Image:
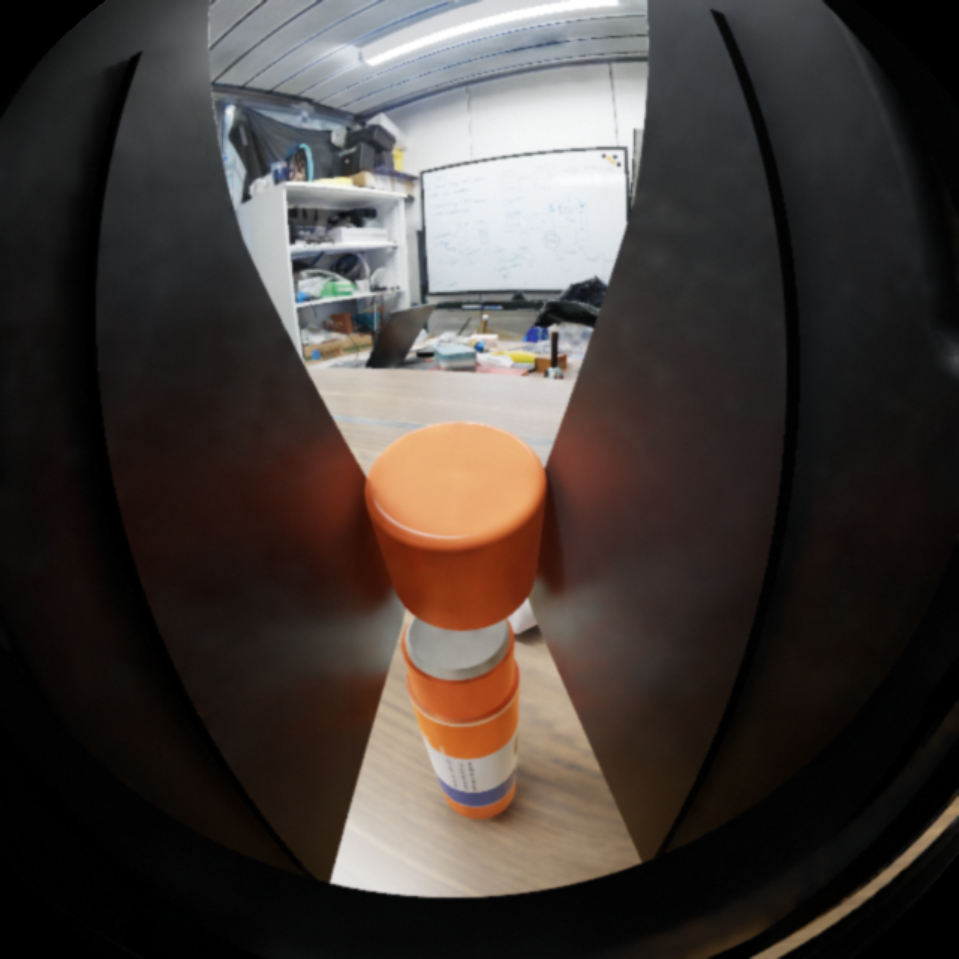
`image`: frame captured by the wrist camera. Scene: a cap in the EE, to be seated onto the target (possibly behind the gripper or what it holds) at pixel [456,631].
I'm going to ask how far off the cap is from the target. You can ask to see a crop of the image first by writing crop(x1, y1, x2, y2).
crop(280, 380, 680, 780)
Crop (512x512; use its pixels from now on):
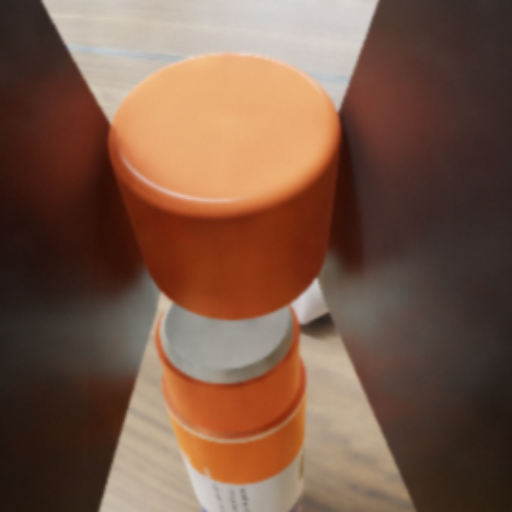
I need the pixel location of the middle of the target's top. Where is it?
x=225, y=320
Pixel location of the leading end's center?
x=234, y=237
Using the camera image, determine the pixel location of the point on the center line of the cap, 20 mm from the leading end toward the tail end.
x=225, y=141
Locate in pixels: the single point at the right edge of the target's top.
x=293, y=312
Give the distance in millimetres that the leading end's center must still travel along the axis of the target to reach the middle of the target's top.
18 mm
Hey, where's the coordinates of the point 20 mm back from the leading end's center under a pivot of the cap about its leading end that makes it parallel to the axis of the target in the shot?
x=223, y=115
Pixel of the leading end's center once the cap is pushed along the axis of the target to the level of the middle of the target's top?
x=242, y=318
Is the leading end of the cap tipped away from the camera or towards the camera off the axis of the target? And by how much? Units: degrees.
Away, 16°
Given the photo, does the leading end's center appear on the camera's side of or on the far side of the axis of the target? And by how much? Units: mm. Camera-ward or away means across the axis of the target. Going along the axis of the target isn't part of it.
0 mm
